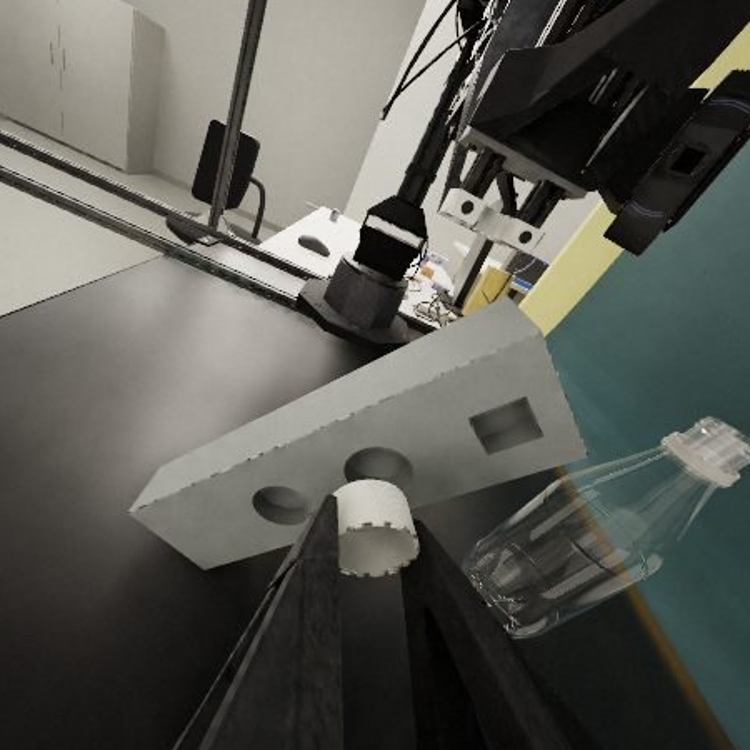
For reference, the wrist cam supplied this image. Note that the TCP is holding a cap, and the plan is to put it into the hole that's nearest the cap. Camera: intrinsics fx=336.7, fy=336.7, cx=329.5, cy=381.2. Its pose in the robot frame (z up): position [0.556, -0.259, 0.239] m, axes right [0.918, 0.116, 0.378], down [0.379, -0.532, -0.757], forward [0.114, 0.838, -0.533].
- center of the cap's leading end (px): (366, 505)
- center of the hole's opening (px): (378, 472)
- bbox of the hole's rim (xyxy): [344, 447, 413, 495]
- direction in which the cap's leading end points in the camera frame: [-0.03, -0.53, 0.85]
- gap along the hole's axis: 25.6 mm
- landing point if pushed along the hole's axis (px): (367, 455)

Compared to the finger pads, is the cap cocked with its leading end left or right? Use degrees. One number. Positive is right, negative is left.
-2

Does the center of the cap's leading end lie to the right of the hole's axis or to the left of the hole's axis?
left

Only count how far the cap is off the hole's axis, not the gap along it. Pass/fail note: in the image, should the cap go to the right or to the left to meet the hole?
To the right

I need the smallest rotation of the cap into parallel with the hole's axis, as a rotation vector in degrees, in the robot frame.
[3, 0, -8]

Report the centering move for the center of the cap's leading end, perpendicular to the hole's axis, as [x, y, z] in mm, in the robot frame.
[8.5, 0.0, -7.0]

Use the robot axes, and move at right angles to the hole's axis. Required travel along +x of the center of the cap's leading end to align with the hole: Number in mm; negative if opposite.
8.5

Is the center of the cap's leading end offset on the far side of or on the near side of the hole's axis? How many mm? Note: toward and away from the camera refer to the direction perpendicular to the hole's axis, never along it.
10.1 mm to the near side
